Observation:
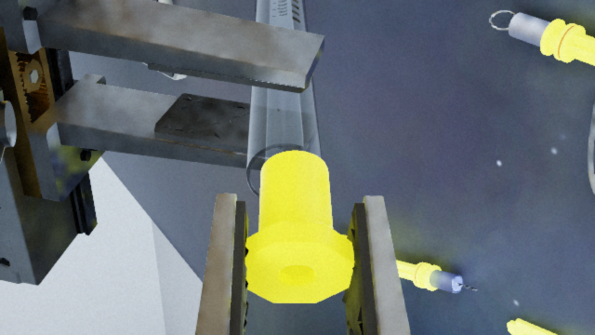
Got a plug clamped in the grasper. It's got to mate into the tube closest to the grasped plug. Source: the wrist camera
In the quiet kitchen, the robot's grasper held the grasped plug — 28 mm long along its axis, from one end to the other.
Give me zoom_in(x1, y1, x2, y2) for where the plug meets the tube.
zoom_in(170, 50, 440, 320)
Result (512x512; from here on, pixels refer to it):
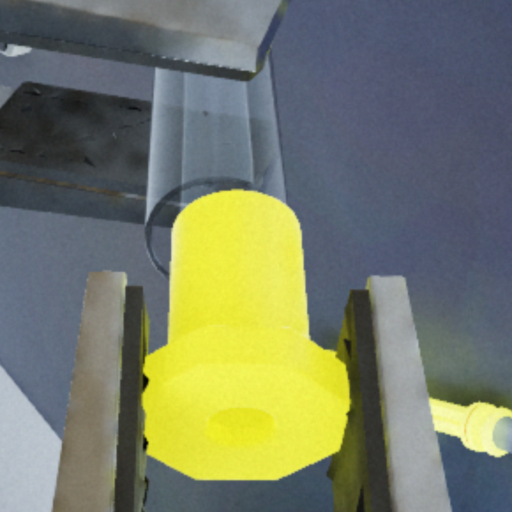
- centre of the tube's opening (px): (218, 239)
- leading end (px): (236, 231)
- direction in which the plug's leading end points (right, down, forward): [-0.02, -0.75, 0.66]
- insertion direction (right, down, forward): [-0.03, -0.59, 0.81]
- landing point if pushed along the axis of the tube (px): (235, 219)
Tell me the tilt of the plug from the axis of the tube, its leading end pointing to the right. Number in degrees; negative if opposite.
1
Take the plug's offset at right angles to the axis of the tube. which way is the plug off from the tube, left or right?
right
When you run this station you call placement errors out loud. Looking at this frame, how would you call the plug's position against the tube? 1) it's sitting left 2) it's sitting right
2
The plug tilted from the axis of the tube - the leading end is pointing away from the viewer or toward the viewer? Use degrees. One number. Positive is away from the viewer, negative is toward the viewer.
-12
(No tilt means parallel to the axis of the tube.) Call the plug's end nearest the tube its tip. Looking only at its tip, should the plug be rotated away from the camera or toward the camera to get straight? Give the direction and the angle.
Away from the camera, 12°
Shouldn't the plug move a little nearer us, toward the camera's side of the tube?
No
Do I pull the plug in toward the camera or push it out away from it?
Push it out away from the camera, 3.1 mm.
